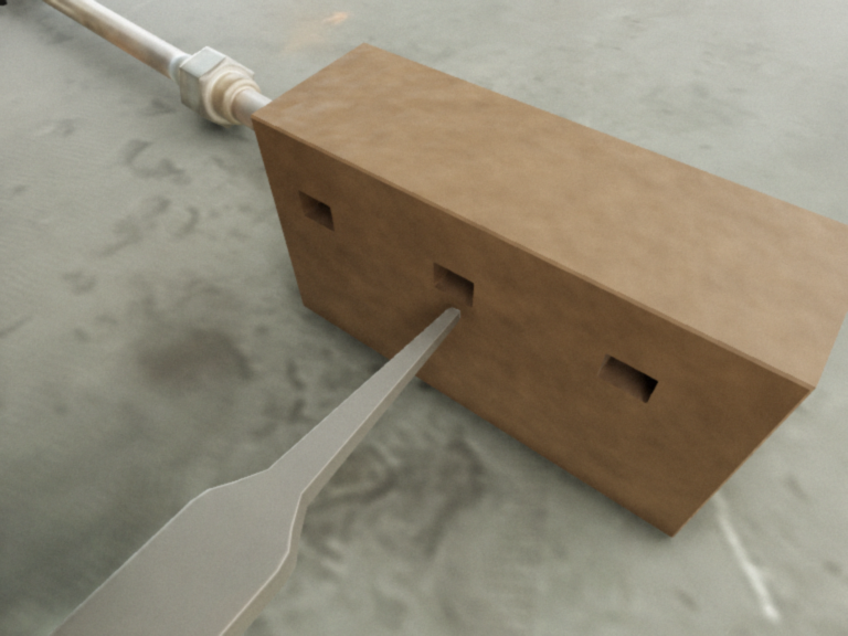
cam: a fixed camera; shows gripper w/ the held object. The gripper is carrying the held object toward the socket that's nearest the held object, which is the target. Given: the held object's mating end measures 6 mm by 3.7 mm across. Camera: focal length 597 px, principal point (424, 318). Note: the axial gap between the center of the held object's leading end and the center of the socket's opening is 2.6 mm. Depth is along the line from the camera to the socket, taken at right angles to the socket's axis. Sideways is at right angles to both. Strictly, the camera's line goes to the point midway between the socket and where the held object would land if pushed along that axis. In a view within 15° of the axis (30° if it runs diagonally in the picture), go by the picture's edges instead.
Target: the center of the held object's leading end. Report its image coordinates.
(456, 312)
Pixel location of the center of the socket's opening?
(453, 284)
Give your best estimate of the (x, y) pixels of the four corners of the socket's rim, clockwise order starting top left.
(433, 261), (474, 283), (472, 307), (433, 286)
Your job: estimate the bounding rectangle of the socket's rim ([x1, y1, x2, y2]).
[433, 261, 474, 307]
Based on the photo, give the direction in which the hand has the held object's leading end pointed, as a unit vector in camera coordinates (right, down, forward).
[0.59, -0.59, 0.56]
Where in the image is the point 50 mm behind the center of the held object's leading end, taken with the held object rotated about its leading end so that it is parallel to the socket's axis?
(288, 496)
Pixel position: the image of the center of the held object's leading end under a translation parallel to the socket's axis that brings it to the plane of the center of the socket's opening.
(463, 304)
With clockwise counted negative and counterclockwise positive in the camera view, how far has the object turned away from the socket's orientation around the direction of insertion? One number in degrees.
+7°
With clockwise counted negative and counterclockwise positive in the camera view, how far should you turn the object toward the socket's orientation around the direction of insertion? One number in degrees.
-7°
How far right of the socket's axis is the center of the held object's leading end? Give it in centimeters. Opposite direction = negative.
0.44
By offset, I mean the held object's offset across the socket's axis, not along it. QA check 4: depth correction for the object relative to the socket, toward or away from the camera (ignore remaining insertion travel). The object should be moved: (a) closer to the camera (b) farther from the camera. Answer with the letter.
a
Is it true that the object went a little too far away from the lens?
Yes
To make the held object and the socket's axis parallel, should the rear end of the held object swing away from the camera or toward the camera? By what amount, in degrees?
Away, 5°
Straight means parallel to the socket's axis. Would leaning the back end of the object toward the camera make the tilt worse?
Yes
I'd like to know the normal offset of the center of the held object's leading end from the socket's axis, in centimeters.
0.53 cm
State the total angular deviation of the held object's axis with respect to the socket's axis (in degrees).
5°
